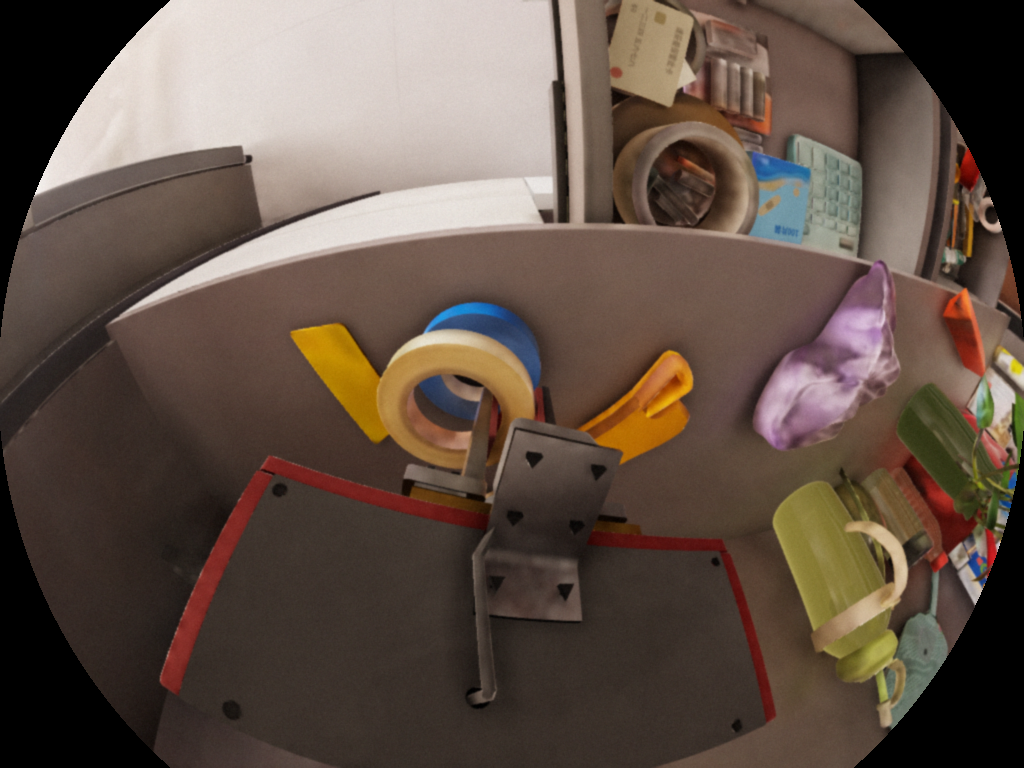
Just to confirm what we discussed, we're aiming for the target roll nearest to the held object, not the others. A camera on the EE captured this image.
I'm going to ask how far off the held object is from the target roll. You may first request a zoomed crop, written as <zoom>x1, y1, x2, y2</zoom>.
<zoom>300, 240, 600, 540</zoom>
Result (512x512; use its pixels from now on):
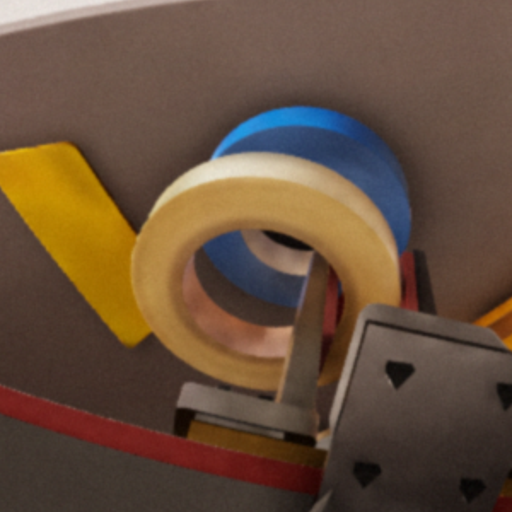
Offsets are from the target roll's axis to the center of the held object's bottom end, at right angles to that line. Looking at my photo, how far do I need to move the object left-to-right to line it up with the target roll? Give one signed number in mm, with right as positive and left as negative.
+6.9 mm
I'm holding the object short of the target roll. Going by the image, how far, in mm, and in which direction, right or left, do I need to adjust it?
6.9 mm, right
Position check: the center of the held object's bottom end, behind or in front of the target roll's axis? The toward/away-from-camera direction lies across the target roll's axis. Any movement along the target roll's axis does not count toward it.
in front
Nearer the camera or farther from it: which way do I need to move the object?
Farther from it.
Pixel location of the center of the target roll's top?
[301, 225]
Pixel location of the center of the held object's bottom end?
[268, 269]
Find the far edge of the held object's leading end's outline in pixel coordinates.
[253, 358]
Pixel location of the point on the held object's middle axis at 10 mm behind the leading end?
[263, 291]
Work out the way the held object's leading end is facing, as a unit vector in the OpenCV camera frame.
[0.02, -0.57, 0.82]
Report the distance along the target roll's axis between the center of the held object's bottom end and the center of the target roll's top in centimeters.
3.03 cm
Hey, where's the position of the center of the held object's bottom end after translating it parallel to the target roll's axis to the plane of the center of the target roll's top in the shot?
[282, 212]
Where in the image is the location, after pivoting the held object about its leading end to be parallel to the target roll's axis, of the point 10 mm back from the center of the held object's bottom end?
[263, 292]
